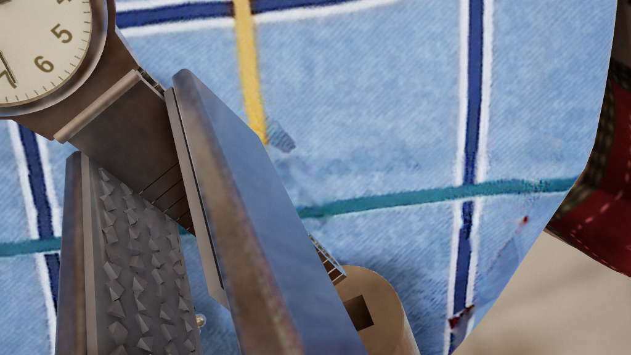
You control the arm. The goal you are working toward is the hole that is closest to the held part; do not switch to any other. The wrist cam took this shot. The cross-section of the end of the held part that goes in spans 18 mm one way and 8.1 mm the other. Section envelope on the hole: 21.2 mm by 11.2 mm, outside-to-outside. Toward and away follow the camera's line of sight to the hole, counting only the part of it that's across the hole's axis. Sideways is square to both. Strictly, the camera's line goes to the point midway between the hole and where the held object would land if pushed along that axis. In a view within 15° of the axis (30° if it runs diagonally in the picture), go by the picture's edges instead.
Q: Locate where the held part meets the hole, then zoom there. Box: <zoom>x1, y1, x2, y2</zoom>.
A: <zoom>290, 205, 440, 355</zoom>
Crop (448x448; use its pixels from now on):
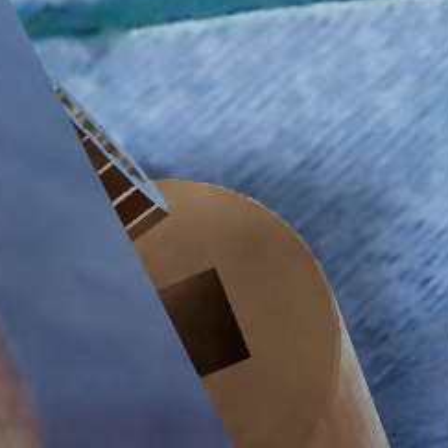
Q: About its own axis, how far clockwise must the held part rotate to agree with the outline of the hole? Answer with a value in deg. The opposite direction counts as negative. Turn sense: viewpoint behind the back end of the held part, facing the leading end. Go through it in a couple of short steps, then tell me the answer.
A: Across its leading end, its midline runs from (14, 319) to (167, 203)
Matched to the hole, that would run from (12, 310) to (170, 211)
So it's rolled about 7° counterclockwise
=> 7
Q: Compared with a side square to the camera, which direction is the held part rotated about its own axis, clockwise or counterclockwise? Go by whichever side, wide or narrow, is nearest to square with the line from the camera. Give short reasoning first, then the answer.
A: Across its leading end, its midline runs from (14, 319) to (167, 203)
Square to the camera, that would run from (25, 337) to (154, 187)
So it's rolled about 17° clockwise
=> clockwise
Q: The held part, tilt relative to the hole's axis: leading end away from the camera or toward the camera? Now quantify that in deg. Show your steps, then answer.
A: Leading end at (90, 262)
10 mm back along its center line: (30, 207)
If it were straight, that would be at (58, 205)
The difference has a component of 14.6 px away from the camera
At about 9.13 px/mm, that's 14.6 / 9.13 = 1.6 mm
Its back end leans asin(1.6 / 10) = 9° that way, so its leading end points toward the camera
=> 9° toward
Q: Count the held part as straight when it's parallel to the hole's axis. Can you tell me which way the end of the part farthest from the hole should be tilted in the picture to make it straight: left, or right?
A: Right
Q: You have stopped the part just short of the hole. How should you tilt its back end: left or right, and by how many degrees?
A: Right, 13°
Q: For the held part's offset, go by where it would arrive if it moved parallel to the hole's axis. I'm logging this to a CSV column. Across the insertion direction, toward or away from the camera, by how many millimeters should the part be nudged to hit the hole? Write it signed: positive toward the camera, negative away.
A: -2.2
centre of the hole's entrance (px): (137, 350)
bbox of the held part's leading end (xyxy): [8, 187, 176, 337]
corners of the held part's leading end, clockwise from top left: (8, 302), (158, 187), (176, 220), (21, 337)
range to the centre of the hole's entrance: 16.7 cm
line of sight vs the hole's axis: 31°
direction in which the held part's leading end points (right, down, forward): [0.54, 0.61, 0.58]
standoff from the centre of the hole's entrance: 21.2 mm
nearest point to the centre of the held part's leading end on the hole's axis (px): (77, 246)
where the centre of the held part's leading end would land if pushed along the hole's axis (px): (150, 365)
